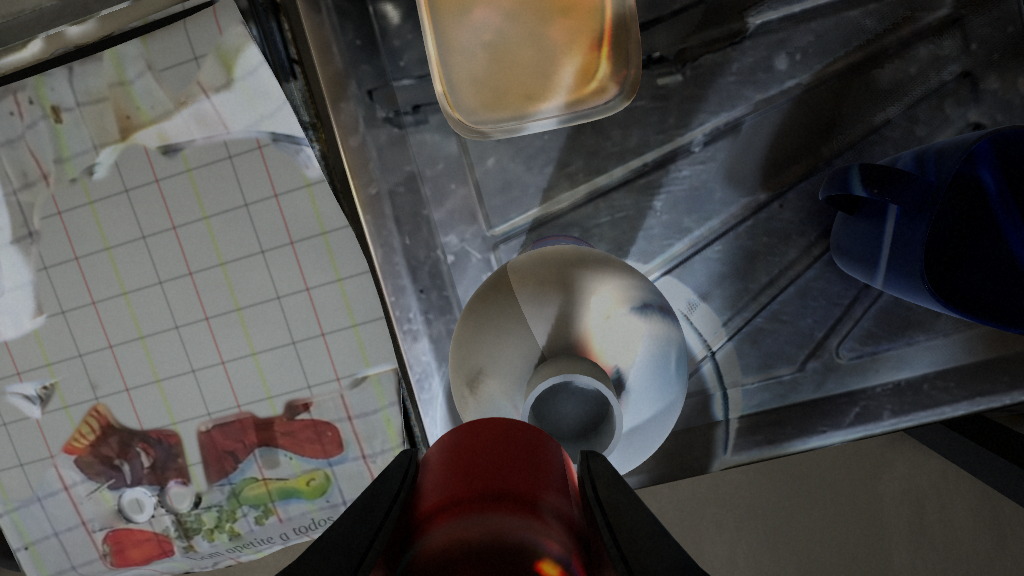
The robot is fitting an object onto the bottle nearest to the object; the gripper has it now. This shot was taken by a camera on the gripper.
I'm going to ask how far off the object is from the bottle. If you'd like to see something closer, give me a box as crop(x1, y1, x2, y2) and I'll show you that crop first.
crop(270, 166, 680, 576)
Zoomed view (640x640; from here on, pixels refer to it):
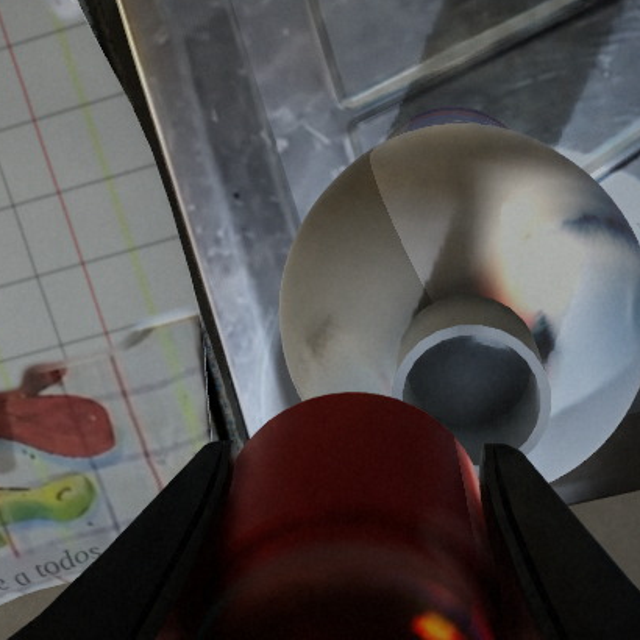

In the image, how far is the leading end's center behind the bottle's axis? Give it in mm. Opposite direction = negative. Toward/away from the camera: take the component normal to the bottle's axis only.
2.0
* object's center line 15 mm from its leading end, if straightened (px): [337, 582]
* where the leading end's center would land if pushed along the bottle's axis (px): [373, 407]
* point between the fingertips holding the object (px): [353, 494]
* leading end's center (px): [353, 502]
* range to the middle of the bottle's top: 12.5 cm
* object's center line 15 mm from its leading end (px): [351, 595]
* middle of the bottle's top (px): [470, 401]

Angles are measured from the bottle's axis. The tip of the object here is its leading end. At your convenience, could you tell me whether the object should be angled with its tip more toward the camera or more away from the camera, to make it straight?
Away

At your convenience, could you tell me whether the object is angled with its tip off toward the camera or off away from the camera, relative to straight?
Toward
